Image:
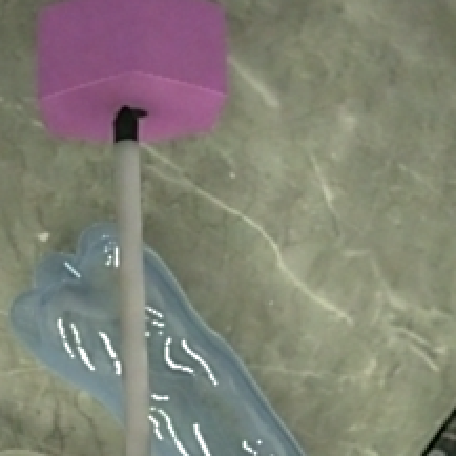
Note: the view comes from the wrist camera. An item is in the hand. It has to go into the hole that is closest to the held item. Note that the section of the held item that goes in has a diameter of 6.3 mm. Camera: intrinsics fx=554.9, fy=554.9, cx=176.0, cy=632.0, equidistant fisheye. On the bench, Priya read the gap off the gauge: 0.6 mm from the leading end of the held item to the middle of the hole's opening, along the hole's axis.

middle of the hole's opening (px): [131, 114]
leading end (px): [125, 107]
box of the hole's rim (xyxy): [117, 108, 146, 119]
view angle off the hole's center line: 66°
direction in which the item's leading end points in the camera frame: [-0.04, -0.93, -0.37]
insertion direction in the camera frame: [-0.02, -0.87, -0.50]
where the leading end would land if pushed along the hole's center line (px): [125, 105]

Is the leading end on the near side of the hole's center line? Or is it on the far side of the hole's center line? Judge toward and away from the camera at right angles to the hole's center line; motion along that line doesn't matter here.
near side

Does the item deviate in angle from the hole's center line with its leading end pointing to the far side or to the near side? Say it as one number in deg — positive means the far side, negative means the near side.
8

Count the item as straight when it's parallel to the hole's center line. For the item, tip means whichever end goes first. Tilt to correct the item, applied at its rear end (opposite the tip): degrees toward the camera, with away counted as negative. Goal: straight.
-8°
